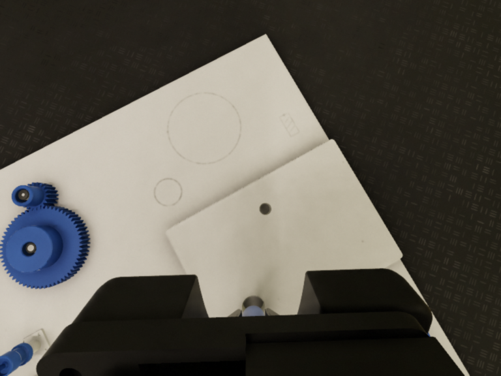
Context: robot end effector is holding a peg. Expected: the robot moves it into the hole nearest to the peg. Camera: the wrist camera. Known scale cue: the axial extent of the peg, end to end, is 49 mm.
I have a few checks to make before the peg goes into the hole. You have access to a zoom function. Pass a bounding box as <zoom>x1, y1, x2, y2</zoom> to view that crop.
<zoom>210, 270, 310, 370</zoom>
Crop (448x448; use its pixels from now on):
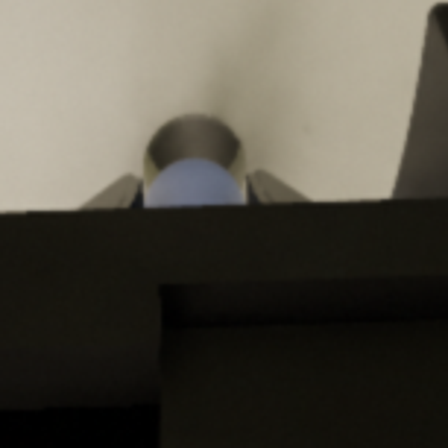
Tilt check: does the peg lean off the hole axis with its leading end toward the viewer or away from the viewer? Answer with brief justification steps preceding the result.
If it were straight, the peg would be seen about 23° from end-on
It's seen about 9° from end-on
Its rear end leans 23 - 9 = 14° toward the viewer, so its leading end points away from the viewer
Answer: Away
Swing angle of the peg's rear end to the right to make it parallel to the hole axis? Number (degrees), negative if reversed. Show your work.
Leading end at (194, 214)
10 mm back along its center line: (195, 226)
If it were straight, that would be at (196, 245)
The difference has a component of 0.5 px to the left
At about 6.8 px/mm, that's 0.5 / 6.8 = 0.1 mm
Its rear end leans asin(0.1 / 10) = 1° that way, so its leading end points to the right
Answer: 1
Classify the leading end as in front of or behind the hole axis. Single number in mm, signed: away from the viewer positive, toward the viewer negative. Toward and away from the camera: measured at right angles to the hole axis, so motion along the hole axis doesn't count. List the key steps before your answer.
Leading end at (194, 214), hole at (194, 167)
Gap along the axis ≈ 9.0 mm
Pushed straight in, it lands at (193, 189)
Its miss has a component of 22.4 px away from the viewer
Scale that way ≈ 6.34 px/mm
Offset = 22.4 / 6.34 = 3.5 mm
Answer: 3.5
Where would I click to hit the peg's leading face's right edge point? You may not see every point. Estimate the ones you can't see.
(246, 211)
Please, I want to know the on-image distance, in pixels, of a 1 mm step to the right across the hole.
6.1
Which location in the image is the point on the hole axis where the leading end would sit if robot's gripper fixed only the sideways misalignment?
(196, 190)
